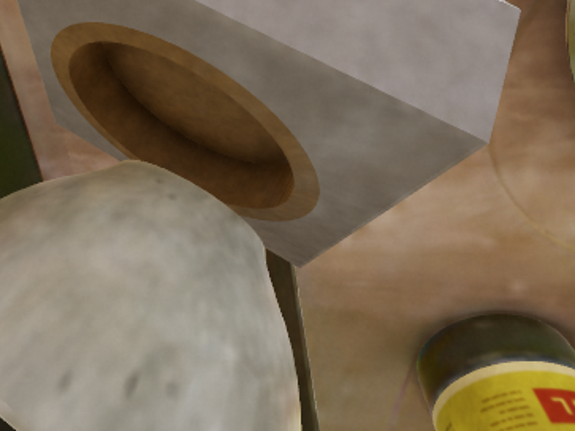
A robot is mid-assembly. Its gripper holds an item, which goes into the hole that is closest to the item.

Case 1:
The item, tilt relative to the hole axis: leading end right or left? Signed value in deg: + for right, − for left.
0.0
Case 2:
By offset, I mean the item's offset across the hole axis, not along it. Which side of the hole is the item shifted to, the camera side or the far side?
The camera side, 11.2 mm.
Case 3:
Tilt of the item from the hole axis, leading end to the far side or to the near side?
Near side
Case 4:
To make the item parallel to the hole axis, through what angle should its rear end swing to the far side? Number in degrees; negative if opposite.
-1.6
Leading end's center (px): (188, 209)
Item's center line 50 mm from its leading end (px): (90, 380)
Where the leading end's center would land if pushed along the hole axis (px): (222, 148)
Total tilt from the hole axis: 1.6 degrees
